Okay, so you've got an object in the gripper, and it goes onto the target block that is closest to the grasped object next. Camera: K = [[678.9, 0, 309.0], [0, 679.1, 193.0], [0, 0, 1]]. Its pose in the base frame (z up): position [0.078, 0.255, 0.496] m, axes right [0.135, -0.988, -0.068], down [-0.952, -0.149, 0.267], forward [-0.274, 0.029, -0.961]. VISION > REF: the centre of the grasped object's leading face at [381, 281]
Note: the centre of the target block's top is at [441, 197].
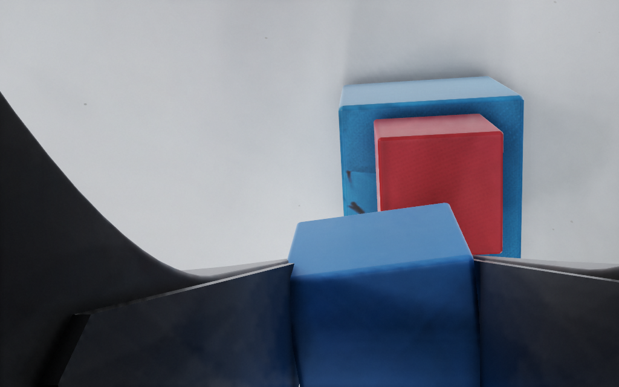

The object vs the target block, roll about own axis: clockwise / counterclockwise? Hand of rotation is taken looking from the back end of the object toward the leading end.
Counterclockwise
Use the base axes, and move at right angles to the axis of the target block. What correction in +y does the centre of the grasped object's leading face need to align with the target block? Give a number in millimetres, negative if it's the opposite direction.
-13
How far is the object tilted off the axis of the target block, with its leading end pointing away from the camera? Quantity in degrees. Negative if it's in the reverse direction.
-0.1
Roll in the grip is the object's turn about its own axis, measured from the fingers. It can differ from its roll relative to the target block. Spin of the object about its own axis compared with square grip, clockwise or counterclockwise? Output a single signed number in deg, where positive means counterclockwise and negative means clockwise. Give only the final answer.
6.8
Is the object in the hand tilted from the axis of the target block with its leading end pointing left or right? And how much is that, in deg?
Right, 0.4°
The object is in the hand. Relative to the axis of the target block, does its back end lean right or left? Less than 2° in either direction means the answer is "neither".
neither
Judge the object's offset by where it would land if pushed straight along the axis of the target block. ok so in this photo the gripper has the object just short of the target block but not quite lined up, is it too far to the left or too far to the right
too far to the left
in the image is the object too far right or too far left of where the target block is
too far left
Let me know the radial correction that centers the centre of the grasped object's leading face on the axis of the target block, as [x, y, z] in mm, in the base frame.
[10.7, -13.4, 0.0]
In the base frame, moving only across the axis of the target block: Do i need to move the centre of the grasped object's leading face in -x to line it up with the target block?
No
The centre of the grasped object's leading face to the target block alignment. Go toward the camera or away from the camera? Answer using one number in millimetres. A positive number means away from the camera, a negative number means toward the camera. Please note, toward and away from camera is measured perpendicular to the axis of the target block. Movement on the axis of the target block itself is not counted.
-5
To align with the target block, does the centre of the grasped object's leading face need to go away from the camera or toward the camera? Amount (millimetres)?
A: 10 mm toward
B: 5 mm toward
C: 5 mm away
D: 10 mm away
B
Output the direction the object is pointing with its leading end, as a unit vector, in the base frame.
[0.01, -0.01, -1.00]
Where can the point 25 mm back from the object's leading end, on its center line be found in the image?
[385, 343]
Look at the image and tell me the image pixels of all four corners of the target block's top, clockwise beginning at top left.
[377, 137], [504, 130], [503, 255], [382, 259]
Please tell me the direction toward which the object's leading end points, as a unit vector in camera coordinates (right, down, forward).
[0.07, -0.27, 0.96]
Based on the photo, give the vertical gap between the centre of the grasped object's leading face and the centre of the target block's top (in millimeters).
30 mm
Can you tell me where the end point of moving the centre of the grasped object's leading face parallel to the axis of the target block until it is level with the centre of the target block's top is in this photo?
[377, 231]
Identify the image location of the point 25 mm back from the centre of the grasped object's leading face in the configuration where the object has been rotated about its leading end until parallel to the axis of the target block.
[386, 342]
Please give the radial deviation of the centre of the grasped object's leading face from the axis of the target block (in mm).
17 mm
